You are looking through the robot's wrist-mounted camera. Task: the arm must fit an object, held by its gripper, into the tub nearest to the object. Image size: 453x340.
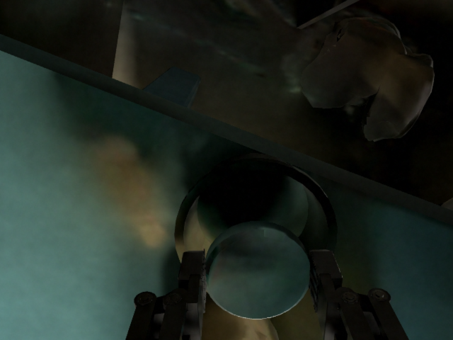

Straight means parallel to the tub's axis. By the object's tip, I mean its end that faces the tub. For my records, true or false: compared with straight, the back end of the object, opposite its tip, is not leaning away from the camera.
False
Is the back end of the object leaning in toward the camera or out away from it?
away
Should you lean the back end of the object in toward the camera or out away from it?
toward
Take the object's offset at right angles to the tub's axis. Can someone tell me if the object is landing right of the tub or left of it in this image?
It's landing left of it.
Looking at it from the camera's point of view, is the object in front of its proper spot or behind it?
behind
